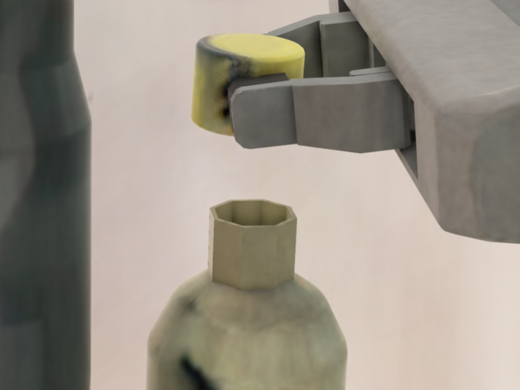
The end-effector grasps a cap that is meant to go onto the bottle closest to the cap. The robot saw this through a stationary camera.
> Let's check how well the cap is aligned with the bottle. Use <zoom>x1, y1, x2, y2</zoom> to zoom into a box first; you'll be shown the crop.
<zoom>100, 40, 360, 300</zoom>
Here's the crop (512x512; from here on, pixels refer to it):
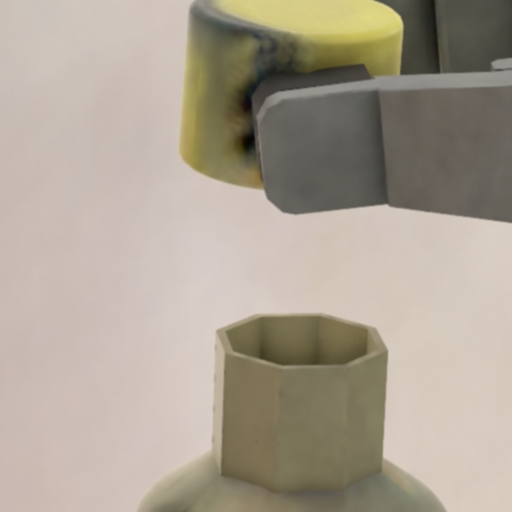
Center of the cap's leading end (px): [284, 163]
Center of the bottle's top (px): [301, 340]
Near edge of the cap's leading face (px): [283, 195]
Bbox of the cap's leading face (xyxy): [177, 132, 392, 195]
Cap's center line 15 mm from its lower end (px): [291, 71]
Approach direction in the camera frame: [-0.04, 0.95, 0.32]
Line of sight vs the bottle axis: 70°
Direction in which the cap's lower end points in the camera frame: [-0.07, 0.94, 0.33]
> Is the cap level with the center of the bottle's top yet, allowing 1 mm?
No
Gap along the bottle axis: 2.97 cm
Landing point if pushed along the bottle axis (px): [278, 340]
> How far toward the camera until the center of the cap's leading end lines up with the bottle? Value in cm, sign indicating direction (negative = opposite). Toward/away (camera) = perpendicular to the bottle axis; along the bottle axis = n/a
-0.07
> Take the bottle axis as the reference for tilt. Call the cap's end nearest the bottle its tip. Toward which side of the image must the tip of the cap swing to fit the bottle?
Right
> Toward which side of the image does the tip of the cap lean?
Left
